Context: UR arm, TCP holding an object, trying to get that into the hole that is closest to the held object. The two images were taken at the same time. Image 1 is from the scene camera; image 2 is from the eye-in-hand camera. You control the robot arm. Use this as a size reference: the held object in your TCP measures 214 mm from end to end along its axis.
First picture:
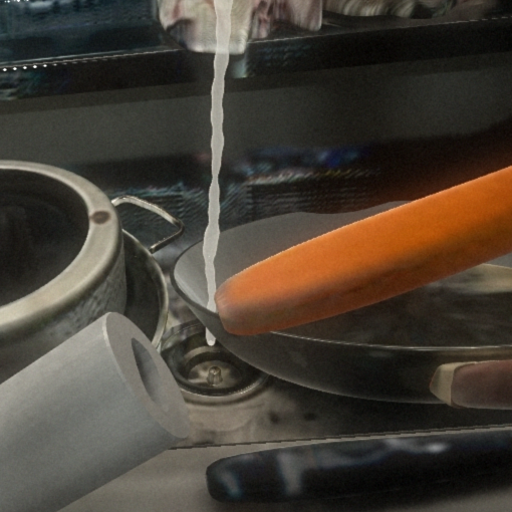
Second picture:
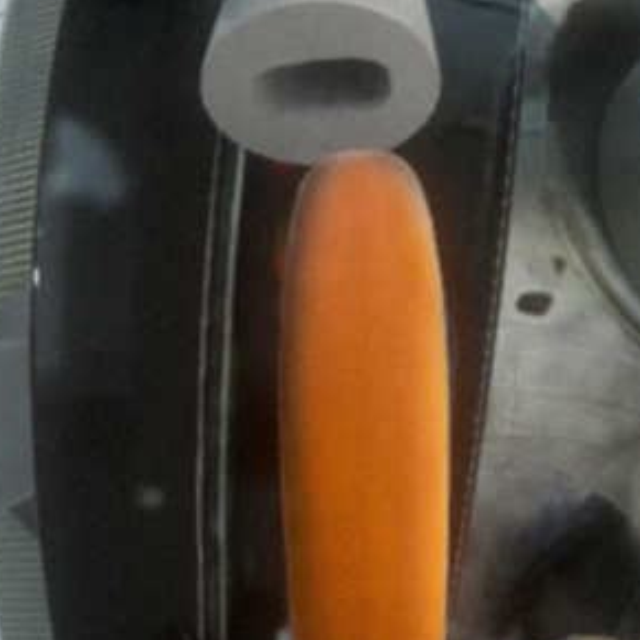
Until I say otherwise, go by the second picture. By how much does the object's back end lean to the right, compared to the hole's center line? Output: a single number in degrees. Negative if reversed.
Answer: 1
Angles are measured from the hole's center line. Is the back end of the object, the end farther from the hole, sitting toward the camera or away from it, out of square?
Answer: Away from it
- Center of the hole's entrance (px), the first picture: (149, 373)
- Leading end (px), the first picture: (218, 314)
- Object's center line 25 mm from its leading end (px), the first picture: (343, 268)
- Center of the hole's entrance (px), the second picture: (320, 89)
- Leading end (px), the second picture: (359, 161)
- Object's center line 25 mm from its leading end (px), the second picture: (365, 347)
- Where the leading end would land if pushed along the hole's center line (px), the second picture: (357, 89)
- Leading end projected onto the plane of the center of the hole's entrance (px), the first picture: (146, 359)
